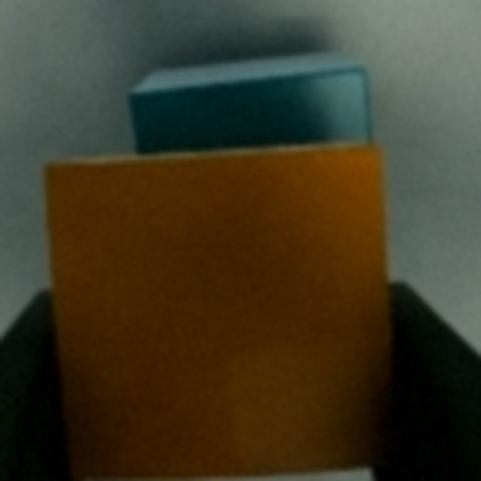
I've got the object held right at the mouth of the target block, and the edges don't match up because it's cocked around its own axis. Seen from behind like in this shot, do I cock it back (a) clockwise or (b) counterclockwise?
b

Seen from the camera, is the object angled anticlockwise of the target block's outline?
No

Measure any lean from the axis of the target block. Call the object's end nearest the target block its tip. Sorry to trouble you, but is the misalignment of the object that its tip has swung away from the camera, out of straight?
Yes

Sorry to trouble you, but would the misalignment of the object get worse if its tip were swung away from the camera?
Yes

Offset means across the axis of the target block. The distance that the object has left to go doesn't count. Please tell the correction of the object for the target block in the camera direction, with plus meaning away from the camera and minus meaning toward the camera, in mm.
-10.4 mm

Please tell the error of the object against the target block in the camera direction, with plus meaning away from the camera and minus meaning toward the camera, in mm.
+10.4 mm

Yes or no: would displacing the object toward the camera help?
Yes

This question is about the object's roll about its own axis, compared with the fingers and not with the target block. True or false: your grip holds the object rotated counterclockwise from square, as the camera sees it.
True

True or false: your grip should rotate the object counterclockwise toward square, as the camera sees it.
False

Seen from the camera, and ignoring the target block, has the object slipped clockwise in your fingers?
No

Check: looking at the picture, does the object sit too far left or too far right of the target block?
Too far left

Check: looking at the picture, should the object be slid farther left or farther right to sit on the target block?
Farther right

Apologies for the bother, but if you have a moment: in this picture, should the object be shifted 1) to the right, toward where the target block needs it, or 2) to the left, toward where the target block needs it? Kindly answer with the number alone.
1
